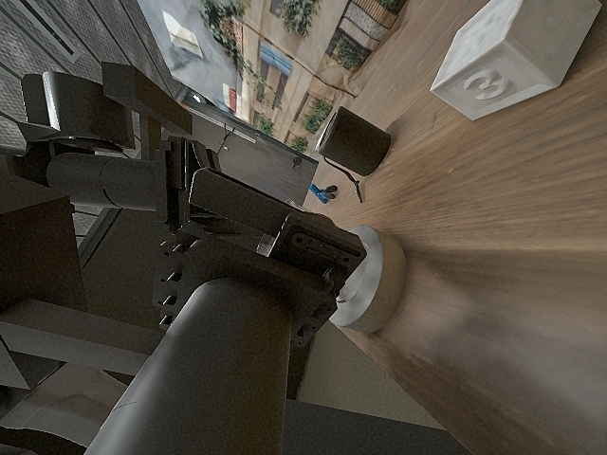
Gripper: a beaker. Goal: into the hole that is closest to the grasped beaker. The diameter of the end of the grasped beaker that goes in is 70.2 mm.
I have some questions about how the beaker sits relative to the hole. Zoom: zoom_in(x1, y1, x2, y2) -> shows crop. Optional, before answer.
zoom_in(300, 190, 470, 360)
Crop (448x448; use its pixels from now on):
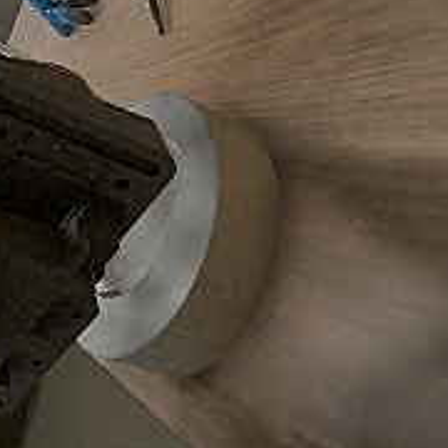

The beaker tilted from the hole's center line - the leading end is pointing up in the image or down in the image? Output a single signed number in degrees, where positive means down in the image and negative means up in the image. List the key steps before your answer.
Leading end at [134, 214]
10 mm back along its center line: [113, 202]
If it were straight, that would be at [113, 206]
The difference has a component of 3.5 px up in the image
At about 2.48 px/mm, that's 3.5 / 2.48 = 1.4 mm
Its tail end leans asin(1.4 / 10) = 8° that way, so its leading end points down in the image
=> 8

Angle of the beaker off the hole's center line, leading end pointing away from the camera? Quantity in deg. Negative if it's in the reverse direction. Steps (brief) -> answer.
Leading end at [134, 214]
10 mm back along its center line: [113, 202]
If it were straight, that would be at [113, 206]
The difference has a component of 2.1 px farther from the camera
At about 1.19 px/mm, that's 2.1 / 1.19 = 1.8 mm
Its tail end leans asin(1.8 / 10) = 10° that way, so its leading end points closer to the camera
=> -10
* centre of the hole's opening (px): [121, 213]
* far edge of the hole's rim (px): [88, 200]
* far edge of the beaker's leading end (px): [110, 207]
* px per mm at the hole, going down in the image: 2.2
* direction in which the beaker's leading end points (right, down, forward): [0.87, 0.49, 0.01]
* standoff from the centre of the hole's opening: 7.4 mm
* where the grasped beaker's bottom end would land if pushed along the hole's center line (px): [150, 220]
